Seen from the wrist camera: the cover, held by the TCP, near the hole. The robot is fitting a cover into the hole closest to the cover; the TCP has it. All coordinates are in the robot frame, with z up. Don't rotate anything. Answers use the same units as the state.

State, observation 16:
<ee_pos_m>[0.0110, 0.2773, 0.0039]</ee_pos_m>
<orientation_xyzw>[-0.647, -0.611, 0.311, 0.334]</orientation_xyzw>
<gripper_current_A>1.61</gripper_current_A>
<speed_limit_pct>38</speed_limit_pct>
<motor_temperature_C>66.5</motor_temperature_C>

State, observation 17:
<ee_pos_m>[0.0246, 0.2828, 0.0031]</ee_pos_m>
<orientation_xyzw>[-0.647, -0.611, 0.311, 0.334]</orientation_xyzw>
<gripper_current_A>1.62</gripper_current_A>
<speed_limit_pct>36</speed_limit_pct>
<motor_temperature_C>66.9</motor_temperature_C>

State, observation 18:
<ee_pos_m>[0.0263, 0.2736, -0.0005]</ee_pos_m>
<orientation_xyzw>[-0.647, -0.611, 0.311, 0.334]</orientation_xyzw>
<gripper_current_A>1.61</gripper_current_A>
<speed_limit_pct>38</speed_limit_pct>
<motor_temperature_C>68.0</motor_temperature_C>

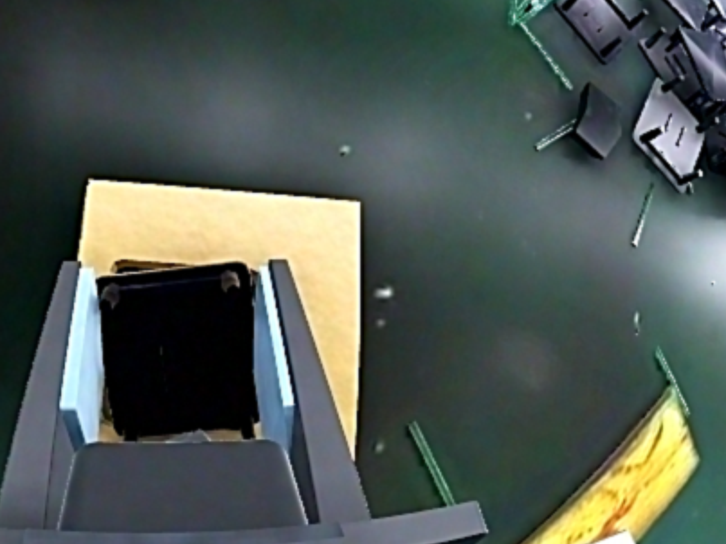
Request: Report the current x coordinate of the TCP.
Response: 0.0263
